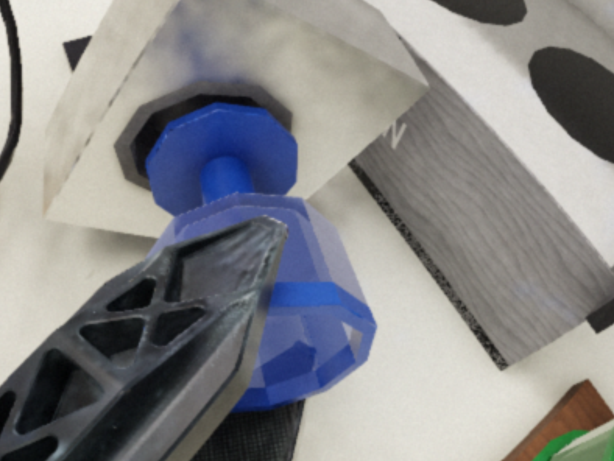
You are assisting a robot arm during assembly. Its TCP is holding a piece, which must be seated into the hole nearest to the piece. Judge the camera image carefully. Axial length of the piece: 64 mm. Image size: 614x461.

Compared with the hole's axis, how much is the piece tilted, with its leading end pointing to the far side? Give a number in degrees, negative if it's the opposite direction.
14
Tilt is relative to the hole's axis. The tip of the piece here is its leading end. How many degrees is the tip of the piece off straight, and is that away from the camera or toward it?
14°, away from the camera
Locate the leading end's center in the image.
(222, 166)
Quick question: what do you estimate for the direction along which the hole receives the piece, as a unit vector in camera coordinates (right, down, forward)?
[-0.24, -0.76, 0.61]
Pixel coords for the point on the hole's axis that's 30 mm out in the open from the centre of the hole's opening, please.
(226, 236)
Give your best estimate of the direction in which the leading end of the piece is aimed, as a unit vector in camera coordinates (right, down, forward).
[-0.19, -0.58, 0.79]
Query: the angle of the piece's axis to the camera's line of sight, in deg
40°
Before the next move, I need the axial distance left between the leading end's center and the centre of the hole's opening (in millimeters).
8 mm
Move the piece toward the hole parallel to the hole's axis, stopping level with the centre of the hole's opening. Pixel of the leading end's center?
(217, 145)
